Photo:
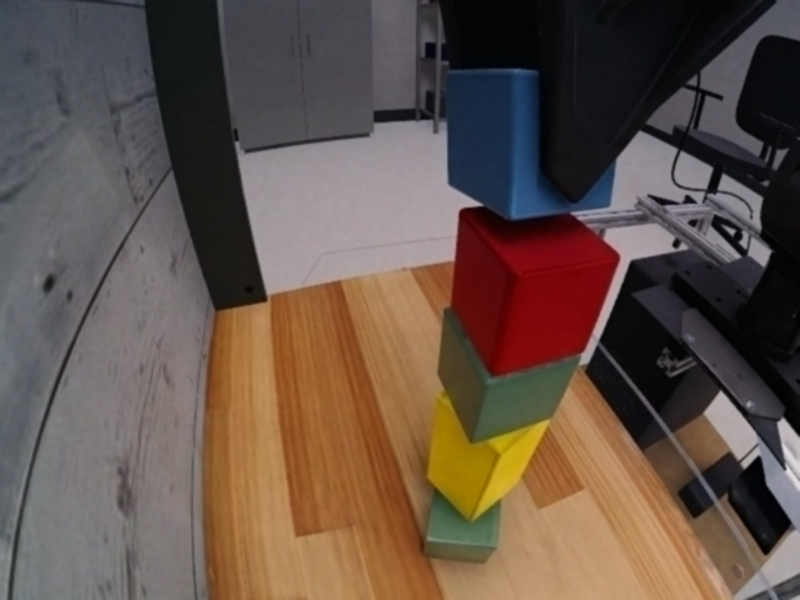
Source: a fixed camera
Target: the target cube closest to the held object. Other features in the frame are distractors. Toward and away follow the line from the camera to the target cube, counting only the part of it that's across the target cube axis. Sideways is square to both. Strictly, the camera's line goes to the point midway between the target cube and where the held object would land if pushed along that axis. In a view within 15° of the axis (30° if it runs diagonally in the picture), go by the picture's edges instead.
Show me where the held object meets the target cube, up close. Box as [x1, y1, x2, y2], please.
[450, 0, 790, 340]
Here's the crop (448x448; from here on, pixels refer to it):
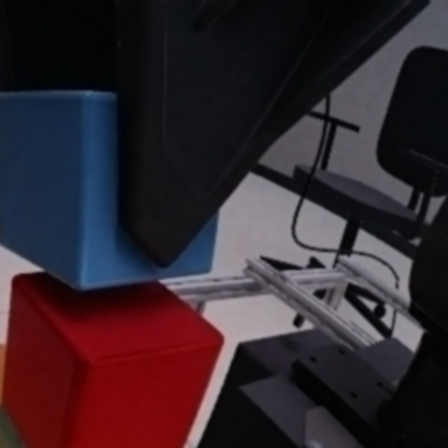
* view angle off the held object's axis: 74 degrees

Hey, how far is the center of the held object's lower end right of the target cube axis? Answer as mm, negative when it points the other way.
-4

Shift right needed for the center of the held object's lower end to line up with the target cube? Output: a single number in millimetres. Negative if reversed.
4
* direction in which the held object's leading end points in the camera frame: [0.05, 0.85, 0.52]

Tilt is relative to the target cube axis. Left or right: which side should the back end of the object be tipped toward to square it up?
Right

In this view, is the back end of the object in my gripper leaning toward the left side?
Yes
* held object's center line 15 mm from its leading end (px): [106, 175]
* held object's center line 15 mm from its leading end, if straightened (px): [113, 178]
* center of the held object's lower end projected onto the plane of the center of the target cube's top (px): [97, 279]
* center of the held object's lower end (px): [101, 257]

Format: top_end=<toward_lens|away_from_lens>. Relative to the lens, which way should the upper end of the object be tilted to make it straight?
top_end=toward_lens

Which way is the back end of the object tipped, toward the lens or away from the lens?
Away from the lens
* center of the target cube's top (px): [117, 302]
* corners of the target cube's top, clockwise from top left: [6, 272], [137, 262], [233, 339], [85, 363]

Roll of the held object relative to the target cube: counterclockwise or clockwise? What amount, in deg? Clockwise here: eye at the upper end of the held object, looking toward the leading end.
4 degrees counterclockwise

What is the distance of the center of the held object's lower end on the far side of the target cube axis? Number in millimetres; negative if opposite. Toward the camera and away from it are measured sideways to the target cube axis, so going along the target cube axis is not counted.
8

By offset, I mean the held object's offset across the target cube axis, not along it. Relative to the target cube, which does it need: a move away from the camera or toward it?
toward
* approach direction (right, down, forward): [0.00, 0.78, 0.63]
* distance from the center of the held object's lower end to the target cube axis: 9 mm
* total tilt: 8 degrees
